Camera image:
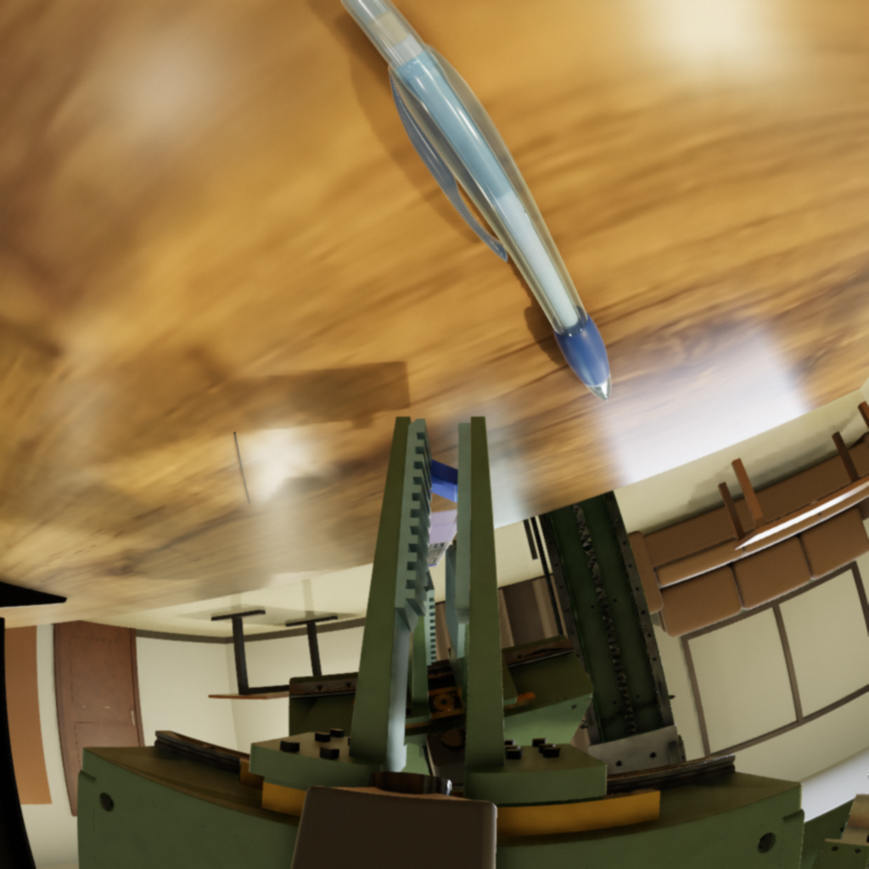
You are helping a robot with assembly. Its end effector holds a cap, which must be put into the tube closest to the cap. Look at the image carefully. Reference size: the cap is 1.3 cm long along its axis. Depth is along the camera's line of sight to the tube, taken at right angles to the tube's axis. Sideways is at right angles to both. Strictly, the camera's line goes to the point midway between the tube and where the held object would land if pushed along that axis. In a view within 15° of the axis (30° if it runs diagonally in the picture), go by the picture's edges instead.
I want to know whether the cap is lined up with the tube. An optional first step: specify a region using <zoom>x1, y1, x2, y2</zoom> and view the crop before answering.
<zoom>400, 440, 500, 540</zoom>
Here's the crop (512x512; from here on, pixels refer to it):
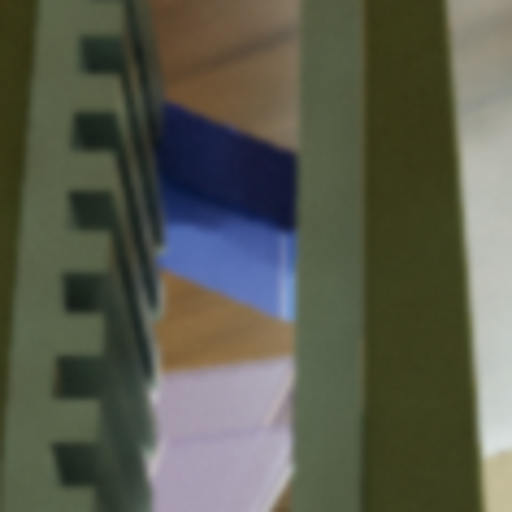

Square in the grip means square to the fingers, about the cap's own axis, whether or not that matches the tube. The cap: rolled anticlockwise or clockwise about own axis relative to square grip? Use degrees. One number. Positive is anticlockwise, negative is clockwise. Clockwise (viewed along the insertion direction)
-25

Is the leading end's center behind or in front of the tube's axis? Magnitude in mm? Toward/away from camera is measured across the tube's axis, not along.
behind, 5 mm

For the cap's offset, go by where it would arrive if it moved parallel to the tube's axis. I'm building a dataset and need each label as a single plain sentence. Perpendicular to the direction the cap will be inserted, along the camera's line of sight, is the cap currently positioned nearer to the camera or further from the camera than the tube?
It is positioned further from the camera.
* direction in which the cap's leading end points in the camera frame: [0.08, 0.58, 0.81]
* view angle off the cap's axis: 29°

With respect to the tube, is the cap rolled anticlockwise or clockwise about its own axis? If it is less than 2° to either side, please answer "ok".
clockwise
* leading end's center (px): [236, 273]
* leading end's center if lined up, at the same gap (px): [245, 366]
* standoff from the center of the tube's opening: 7 mm

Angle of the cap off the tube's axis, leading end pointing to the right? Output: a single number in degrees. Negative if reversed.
12

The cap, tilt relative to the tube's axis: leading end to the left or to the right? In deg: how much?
right, 12°
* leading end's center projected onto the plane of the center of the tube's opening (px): [223, 312]
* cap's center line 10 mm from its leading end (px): [226, 187]

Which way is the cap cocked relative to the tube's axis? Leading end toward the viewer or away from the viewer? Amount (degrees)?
toward, 4°

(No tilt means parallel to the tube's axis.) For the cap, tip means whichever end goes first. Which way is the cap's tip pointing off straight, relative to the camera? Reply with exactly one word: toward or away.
toward

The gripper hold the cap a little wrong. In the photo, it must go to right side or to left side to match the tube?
Right side
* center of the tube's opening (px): [231, 401]
